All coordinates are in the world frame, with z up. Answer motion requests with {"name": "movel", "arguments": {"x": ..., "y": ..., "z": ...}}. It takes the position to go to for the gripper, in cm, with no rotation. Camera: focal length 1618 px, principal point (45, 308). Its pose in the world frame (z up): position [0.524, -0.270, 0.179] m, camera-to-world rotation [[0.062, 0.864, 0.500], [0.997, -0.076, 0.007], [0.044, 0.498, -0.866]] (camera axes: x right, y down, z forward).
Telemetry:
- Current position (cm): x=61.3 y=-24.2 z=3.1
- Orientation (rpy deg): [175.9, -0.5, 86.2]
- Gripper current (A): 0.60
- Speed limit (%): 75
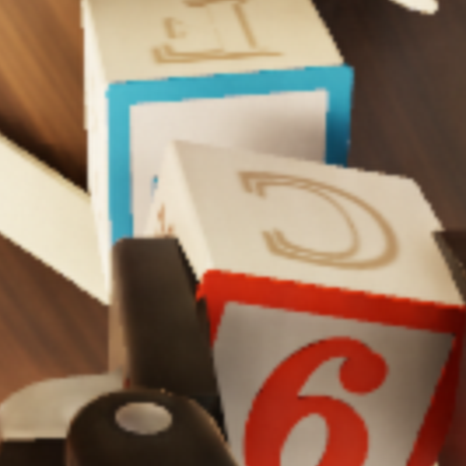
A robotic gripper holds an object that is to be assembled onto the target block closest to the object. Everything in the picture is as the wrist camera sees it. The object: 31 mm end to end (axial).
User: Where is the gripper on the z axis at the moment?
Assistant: 3.1
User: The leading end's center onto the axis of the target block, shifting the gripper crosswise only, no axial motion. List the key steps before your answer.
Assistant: Now at x=61.3 y=-24.2 z=3.1
Move by x=-0.6 y=-0.2 z=0.0
x: 61.3 - 0.6 = 60.7
y: -24.2 - 0.2 = -24.4
z: 3.1 + 0.0 = 3.1
Final answer: {"name": "movel", "arguments": {"x": 60.7, "y": -24.4, "z": 3.1}}
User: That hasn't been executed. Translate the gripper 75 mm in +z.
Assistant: {"name": "movel", "arguments": {"x": 61.3, "y": -24.2, "z": 10.6}}
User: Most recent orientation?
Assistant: [175.9, -0.5, 86.2]
